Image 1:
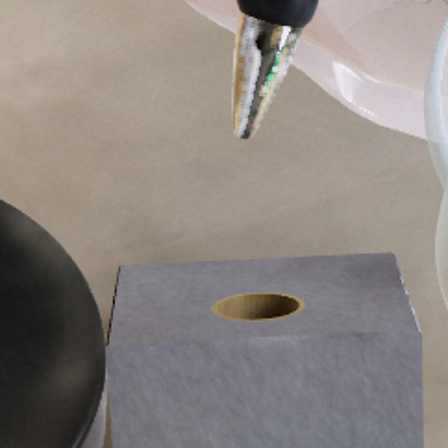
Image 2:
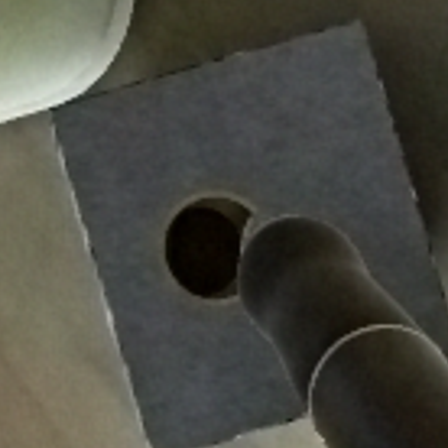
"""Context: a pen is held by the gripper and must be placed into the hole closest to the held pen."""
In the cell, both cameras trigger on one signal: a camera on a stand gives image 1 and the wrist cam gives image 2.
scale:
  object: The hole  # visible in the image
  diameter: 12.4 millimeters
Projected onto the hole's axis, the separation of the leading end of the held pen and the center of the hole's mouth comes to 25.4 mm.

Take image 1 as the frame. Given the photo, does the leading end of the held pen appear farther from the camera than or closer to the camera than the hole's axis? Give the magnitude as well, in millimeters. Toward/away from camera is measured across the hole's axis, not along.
3.0 mm farther
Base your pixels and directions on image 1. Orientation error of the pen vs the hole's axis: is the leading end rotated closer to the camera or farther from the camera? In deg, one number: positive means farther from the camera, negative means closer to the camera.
+1
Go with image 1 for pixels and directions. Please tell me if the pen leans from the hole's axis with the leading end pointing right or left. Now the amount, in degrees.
16 degrees left
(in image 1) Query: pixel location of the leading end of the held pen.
(242, 136)
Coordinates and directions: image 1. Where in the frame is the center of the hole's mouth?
(258, 306)
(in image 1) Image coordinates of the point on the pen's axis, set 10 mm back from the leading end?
(258, 71)
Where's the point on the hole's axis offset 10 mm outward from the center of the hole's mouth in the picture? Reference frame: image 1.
(255, 242)
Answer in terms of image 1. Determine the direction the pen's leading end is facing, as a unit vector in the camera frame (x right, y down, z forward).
[-0.25, 0.91, 0.33]
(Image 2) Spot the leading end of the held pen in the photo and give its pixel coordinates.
(260, 224)
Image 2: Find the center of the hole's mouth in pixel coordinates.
(215, 248)
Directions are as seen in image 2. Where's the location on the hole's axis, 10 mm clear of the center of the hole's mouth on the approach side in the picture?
(223, 246)
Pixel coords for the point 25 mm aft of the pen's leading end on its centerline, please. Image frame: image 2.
(308, 291)
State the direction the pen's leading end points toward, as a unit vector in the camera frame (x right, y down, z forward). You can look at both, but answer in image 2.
[-0.10, -0.29, 0.95]
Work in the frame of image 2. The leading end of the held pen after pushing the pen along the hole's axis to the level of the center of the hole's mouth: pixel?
(236, 231)
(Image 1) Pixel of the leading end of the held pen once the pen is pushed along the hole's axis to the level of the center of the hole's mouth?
(249, 300)
